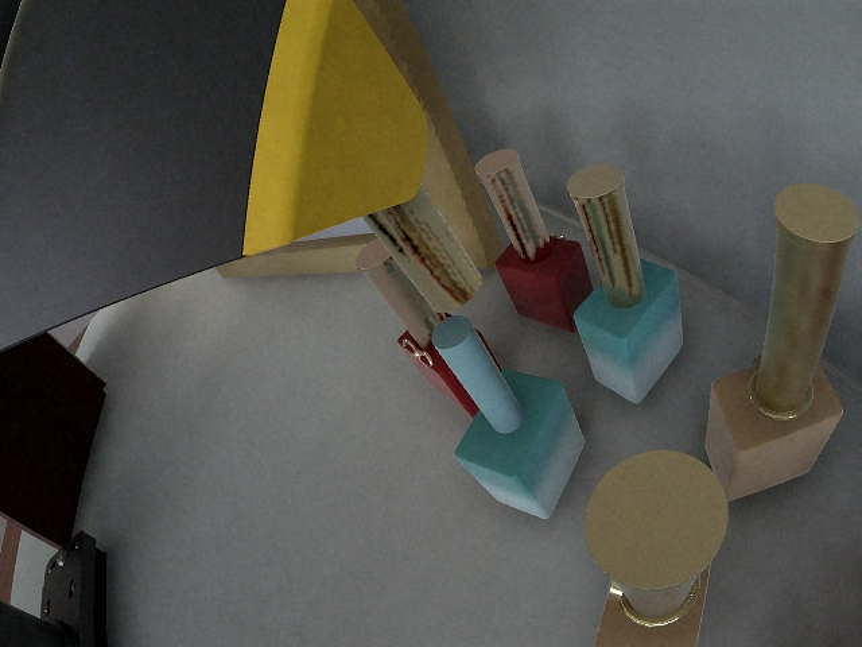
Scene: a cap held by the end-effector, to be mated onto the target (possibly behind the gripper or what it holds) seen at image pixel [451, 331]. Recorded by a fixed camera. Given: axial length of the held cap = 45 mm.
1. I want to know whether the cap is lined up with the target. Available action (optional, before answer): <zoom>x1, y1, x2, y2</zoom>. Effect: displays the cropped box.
<zoom>330, 130, 590, 390</zoom>
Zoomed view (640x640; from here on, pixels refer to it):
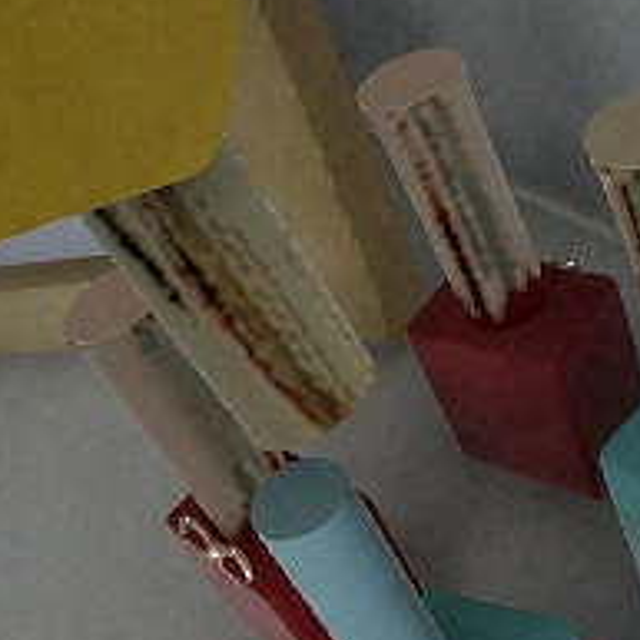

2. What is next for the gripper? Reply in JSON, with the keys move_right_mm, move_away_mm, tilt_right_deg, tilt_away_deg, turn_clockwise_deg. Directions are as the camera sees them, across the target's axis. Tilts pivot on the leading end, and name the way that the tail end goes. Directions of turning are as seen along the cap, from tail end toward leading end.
{"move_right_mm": -5.5, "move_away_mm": -3.9, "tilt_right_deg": 4, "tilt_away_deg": -12, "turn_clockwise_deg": 0}
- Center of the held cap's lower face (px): [312, 401]
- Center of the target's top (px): [297, 498]
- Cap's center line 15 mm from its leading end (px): [215, 265]
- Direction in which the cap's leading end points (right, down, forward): [0.54, 0.71, 0.46]
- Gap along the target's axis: 5.1 mm
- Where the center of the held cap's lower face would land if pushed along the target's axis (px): [335, 440]
